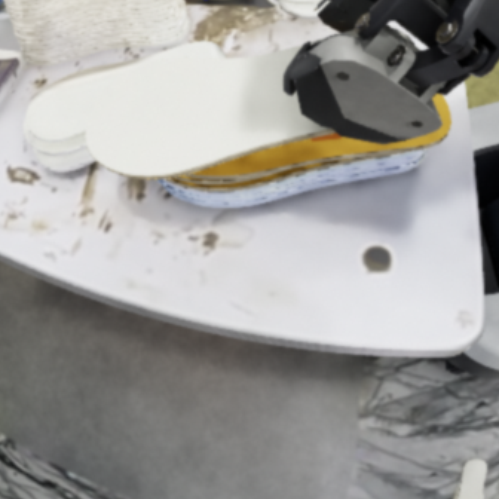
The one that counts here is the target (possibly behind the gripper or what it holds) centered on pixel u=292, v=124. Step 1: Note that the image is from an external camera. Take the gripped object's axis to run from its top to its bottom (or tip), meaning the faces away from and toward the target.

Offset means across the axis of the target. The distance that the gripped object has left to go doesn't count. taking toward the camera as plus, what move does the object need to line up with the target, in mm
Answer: -10.1 mm
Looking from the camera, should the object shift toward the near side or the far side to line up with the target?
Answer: Far side
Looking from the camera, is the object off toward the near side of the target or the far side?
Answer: Near side
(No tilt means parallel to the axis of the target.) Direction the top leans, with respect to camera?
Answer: Toward the camera.
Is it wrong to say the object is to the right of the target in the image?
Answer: Yes
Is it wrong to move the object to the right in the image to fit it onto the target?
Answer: No
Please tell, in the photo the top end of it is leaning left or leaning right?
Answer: left
